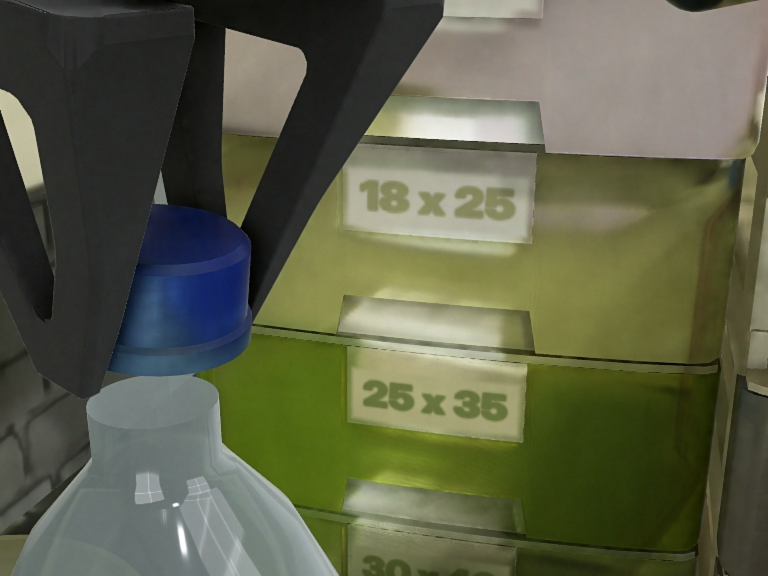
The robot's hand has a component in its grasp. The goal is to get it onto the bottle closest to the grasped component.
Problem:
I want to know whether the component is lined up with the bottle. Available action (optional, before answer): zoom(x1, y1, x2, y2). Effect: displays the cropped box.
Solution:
zoom(0, 170, 400, 570)
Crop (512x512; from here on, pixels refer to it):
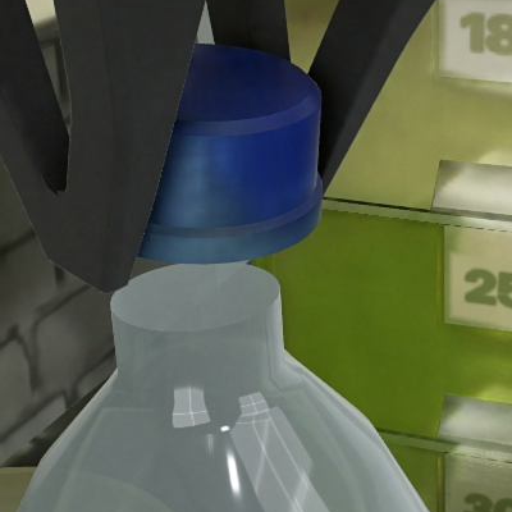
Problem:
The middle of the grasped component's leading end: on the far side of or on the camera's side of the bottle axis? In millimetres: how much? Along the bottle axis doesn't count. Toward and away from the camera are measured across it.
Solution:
camera's side, 7.3 mm
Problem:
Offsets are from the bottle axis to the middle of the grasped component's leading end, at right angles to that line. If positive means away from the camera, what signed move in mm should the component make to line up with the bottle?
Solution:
+7.3 mm
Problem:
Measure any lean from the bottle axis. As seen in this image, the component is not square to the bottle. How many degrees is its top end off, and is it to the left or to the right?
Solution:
5 degrees, to the right
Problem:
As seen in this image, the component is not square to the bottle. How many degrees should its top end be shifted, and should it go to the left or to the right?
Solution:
5 degrees, to the left
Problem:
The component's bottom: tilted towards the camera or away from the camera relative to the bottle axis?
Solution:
away
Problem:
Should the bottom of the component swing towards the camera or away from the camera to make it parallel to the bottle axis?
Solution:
towards
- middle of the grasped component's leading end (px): [200, 206]
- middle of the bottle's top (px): [196, 294]
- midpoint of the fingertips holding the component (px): [191, 233]
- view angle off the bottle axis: 66°
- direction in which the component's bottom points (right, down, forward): [-0.11, 0.91, 0.39]
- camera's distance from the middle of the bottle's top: 21.4 cm
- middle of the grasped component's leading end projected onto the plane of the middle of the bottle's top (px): [209, 312]
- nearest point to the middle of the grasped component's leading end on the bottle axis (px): [187, 190]
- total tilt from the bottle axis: 8°
